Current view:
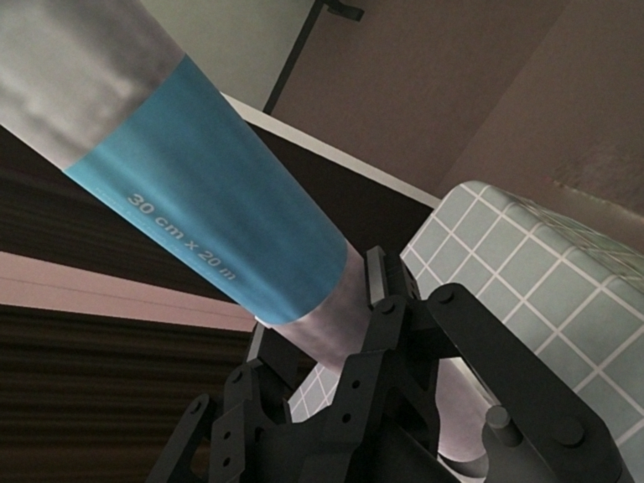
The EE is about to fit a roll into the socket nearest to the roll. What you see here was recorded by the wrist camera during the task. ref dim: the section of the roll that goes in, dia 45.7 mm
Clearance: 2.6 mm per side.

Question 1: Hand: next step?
Tilt the roll's rear end 15 degrees right and 7 degrees toward the bottom of the picture, pivoting on its leading end. Shift the roll 4.5 mm right and 3.8 mm toward the bottom of the picture. Then push it straight in.
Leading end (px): (460, 424)
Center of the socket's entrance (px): (470, 435)
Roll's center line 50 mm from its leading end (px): (430, 396)
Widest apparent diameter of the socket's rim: 87 px
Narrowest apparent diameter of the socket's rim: 74 px
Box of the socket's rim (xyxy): [431, 396, 511, 478]
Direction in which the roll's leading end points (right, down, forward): [0.56, 0.60, 0.58]
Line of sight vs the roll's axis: 25 degrees
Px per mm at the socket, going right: 1.5
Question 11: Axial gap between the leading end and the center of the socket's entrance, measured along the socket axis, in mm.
Unclear from nearly end-on: roughly 0 to 23 mm. A side view would settle it.
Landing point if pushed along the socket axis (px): (462, 429)
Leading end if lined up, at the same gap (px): (469, 430)
